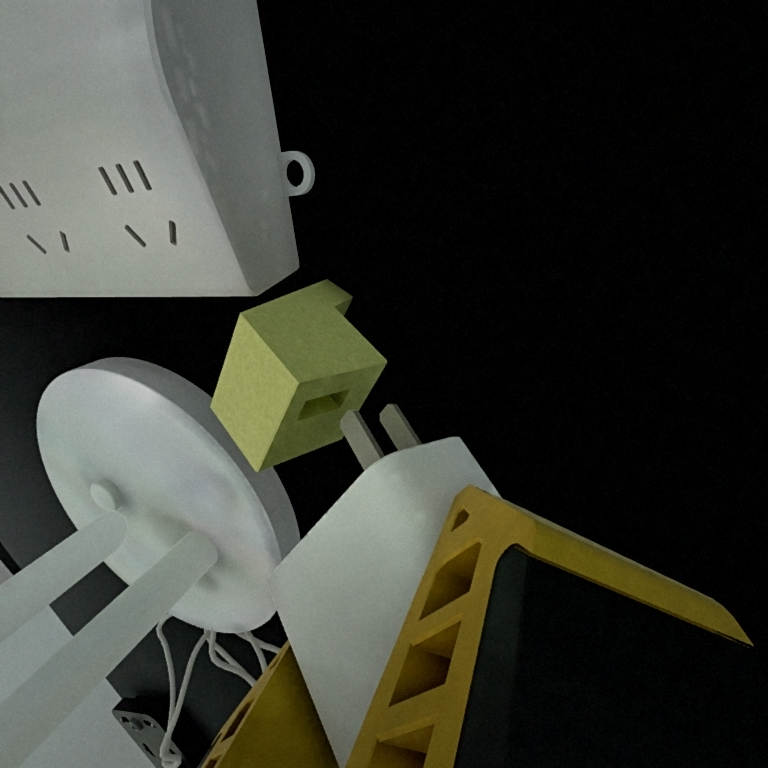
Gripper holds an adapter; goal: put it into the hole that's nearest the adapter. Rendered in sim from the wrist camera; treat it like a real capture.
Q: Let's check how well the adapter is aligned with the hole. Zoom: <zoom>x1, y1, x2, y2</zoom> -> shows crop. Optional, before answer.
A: <zoom>290, 290, 570, 570</zoom>
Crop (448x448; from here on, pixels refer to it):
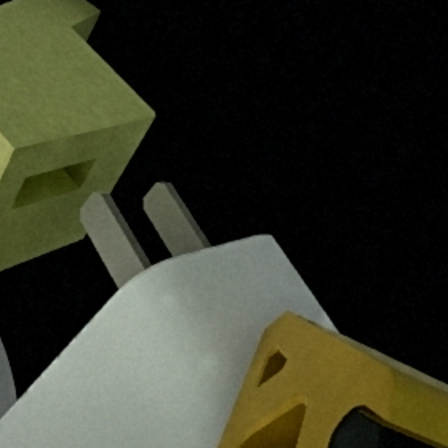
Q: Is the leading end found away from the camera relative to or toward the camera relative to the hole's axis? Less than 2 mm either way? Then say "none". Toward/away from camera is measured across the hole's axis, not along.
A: toward
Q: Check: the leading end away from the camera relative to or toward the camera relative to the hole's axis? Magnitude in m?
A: toward, 0.003 m
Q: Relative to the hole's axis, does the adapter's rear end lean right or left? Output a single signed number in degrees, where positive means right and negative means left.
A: -10
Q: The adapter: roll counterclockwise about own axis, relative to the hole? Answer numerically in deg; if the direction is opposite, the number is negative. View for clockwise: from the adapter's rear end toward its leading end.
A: -1
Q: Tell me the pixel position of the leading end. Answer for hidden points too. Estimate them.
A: (123, 194)
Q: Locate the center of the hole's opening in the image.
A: (54, 183)
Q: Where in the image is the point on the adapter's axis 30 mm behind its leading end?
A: (231, 375)
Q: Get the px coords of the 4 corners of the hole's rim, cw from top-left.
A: (25, 177), (97, 157), (80, 188), (9, 210)
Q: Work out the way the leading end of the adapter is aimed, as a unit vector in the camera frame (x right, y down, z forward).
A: [-0.49, -0.76, 0.42]
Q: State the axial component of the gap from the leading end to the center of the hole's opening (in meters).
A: 0.010 m
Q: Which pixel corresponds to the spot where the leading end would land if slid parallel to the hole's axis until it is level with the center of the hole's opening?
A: (81, 147)
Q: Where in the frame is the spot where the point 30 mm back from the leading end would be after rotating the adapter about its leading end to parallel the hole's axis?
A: (263, 351)
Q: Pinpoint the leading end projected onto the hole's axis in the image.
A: (94, 230)
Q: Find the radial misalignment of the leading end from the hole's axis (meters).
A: 0.008 m
